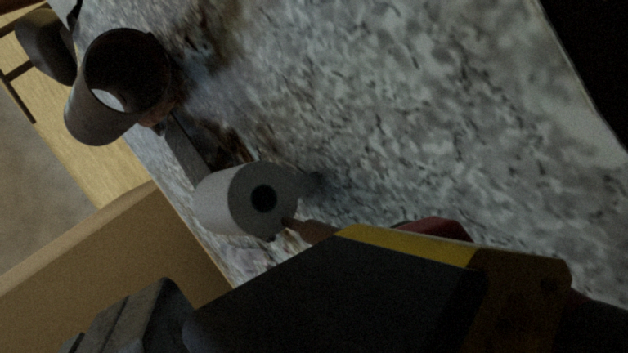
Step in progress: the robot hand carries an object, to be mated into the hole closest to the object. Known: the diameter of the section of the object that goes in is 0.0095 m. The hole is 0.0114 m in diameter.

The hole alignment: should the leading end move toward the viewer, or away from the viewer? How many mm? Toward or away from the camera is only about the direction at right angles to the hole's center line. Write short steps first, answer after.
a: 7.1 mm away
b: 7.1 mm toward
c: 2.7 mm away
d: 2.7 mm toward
Leading end at [280, 219], hole at [264, 198]
Gap along the axis ≈ 0.7 mm
Pushed straight in, it lands at [279, 219]
Its miss has a component of 14.7 px away from the viewer
Scale that way ≈ 2.06 px/mm
Offset = 14.7 / 2.06 = 7.1 mm
=> b

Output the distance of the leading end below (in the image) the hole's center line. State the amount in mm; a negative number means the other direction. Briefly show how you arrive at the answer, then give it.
Leading end at [280, 219], hole at [264, 198]
Gap along the axis ≈ 0.7 mm
Pushed straight in, it lands at [279, 219]
Its miss has a component of 21.4 px toward the bottom of the picture
Scale that way ≈ 2.25 px/mm
Offset = 21.4 / 2.25 = 9.5 mm
=> 9.5

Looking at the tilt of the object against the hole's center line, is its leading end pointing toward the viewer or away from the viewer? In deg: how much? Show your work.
Leading end at [280, 219]
50 mm back along its center line: [332, 239]
If it were straight, that would be at [338, 218]
The difference has a component of 7.2 px toward the viewer
At about 2.39 px/mm, that's 7.2 / 2.39 = 3.0 mm
Its tail end leans asin(3.0 / 50) = 3° that way, so its leading end points away from the viewer
=> 3° away

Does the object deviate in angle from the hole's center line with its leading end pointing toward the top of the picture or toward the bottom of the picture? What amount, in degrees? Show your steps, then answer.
Leading end at [280, 219]
50 mm back along its center line: [332, 239]
If it were straight, that would be at [338, 218]
The difference has a component of 20.8 px toward the bottom of the picture
At about 2.79 px/mm, that's 20.8 / 2.79 = 7.5 mm
Its tail end leans asin(7.5 / 50) = 9° that way, so its leading end points toward the top of the picture
=> 9° up
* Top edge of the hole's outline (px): [263, 185]
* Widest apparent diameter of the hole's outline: 26 px
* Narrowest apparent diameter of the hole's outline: 24 px
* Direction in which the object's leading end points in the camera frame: [-0.43, -0.07, 0.90]
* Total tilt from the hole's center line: 9°
